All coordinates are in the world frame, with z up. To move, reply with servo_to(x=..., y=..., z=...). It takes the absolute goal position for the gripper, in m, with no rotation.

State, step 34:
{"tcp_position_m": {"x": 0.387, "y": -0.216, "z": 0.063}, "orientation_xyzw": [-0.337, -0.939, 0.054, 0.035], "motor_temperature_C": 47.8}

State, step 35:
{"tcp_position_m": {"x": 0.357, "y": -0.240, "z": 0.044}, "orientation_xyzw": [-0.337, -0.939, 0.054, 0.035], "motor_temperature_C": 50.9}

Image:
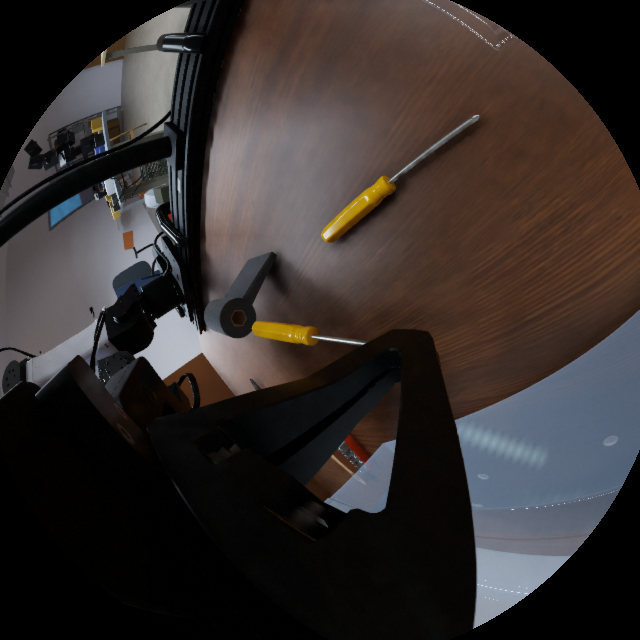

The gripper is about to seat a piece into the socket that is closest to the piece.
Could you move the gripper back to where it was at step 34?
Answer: servo_to(x=0.387, y=-0.216, z=0.063)
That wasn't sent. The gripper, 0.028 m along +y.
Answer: servo_to(x=0.357, y=-0.212, z=0.044)
